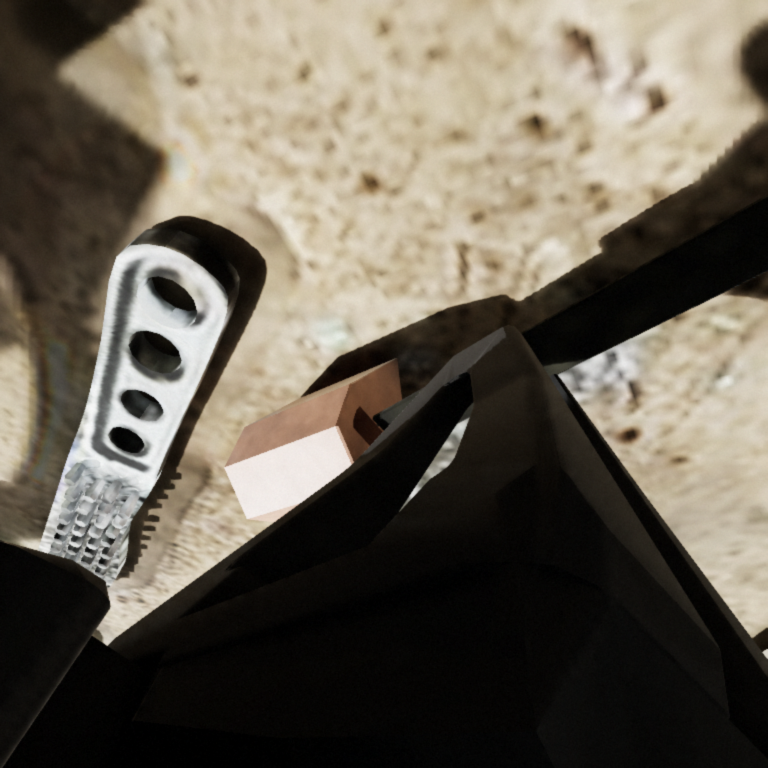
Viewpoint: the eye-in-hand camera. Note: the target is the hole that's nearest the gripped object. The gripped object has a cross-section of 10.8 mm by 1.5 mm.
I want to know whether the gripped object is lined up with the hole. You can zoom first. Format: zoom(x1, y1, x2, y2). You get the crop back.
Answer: zoom(330, 390, 440, 500)
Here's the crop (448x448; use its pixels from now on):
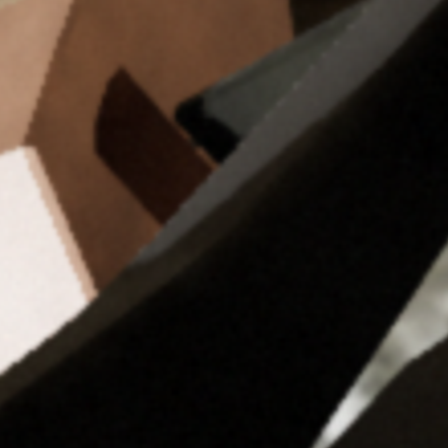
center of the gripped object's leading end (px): (236, 177)
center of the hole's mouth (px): (185, 194)
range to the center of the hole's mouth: 13.9 cm
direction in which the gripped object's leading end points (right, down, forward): [-0.70, 0.42, 0.58]
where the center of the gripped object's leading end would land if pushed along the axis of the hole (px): (166, 201)
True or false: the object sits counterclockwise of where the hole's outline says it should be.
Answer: False.
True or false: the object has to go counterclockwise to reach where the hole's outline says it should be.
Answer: True.
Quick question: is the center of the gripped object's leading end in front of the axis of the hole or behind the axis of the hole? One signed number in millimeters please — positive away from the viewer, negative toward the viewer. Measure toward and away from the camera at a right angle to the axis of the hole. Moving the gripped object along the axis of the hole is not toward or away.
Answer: -2.1
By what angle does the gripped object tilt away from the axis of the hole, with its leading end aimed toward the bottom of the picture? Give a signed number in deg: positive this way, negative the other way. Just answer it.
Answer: 7
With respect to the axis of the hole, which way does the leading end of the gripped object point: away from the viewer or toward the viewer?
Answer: away
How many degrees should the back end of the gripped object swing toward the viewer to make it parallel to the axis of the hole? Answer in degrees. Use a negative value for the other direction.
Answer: -7
